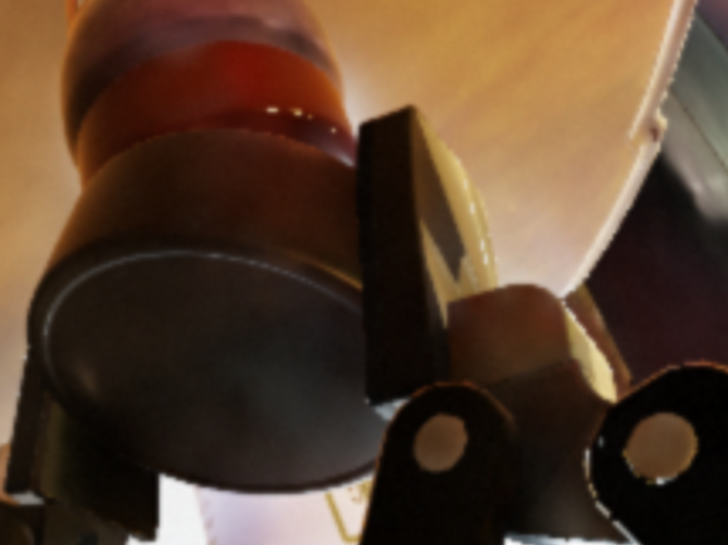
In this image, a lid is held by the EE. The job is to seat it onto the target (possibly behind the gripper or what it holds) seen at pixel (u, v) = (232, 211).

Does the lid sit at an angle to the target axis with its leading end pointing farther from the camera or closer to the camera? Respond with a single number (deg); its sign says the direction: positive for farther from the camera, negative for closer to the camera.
15
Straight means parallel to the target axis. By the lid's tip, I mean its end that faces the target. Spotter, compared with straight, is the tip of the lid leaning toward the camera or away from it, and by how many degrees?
Away from the camera, 15°
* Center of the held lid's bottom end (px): (250, 279)
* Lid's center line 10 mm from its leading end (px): (236, 335)
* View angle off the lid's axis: 46°
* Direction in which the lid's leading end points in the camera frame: [0.05, -0.64, 0.77]
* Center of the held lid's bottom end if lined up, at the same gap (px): (250, 281)
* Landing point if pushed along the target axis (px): (231, 210)
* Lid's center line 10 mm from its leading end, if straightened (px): (268, 343)
